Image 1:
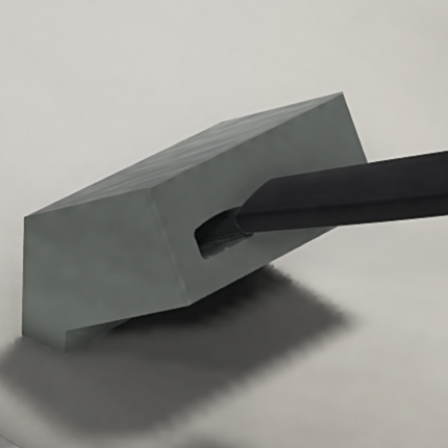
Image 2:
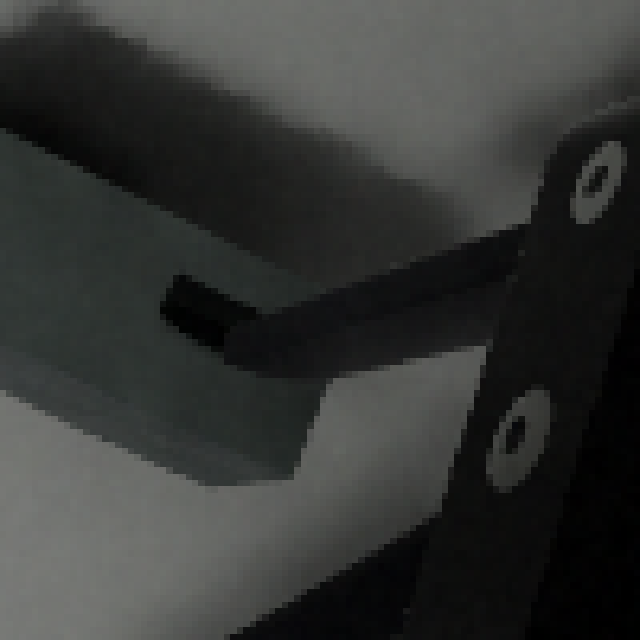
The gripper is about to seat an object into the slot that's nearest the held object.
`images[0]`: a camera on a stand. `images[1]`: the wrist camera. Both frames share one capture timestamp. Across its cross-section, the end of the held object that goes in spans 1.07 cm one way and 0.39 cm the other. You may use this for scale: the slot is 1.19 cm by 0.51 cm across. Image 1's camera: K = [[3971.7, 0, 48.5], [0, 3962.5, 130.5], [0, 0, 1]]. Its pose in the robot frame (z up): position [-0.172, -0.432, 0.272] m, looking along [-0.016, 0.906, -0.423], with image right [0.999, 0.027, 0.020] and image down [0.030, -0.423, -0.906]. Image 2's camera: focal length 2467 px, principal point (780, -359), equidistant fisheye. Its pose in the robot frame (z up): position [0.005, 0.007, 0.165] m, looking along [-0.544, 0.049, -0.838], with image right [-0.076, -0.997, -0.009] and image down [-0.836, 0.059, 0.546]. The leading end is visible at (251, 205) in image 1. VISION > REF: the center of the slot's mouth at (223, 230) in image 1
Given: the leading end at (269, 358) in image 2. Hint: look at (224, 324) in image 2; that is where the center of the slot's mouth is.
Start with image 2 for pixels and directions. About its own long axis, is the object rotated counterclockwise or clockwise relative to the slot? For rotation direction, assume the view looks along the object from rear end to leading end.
counterclockwise
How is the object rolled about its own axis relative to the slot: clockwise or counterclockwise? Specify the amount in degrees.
16° counterclockwise
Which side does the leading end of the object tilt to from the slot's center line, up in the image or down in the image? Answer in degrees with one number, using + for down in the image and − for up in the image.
0
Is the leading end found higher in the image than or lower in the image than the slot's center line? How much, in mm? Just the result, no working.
3.9 mm lower
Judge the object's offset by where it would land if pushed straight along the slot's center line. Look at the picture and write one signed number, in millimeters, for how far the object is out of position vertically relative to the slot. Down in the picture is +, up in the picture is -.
+3.9 mm
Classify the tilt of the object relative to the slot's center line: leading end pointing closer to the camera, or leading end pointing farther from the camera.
closer
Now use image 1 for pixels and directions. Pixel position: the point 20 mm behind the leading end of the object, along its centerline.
(353, 192)
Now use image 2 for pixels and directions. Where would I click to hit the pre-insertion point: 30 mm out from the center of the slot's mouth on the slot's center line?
(339, 288)
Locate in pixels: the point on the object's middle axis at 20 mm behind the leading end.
(368, 331)
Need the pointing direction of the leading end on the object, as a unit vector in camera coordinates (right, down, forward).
[-0.57, 0.35, 0.75]
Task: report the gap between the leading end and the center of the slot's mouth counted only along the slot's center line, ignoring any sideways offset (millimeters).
9.2
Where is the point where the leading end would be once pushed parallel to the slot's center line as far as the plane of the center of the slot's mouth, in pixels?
(237, 366)
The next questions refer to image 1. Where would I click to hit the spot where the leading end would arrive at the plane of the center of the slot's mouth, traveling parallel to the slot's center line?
(205, 216)
